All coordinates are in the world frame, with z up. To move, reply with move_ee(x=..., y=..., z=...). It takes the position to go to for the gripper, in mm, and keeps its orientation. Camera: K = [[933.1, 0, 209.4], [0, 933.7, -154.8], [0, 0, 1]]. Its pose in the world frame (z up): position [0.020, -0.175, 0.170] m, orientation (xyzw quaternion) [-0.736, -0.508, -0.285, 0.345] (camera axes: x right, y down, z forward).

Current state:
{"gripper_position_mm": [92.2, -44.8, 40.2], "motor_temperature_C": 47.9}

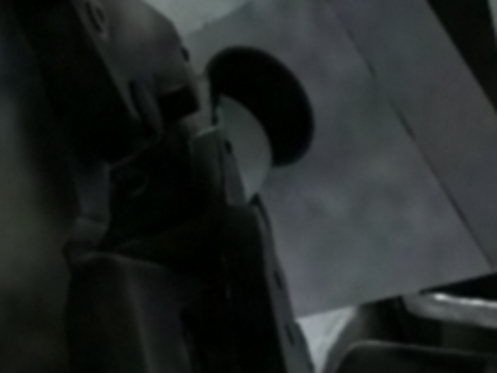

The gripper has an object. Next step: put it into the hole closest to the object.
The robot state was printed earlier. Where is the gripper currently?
[92.2, -44.8, 40.2]
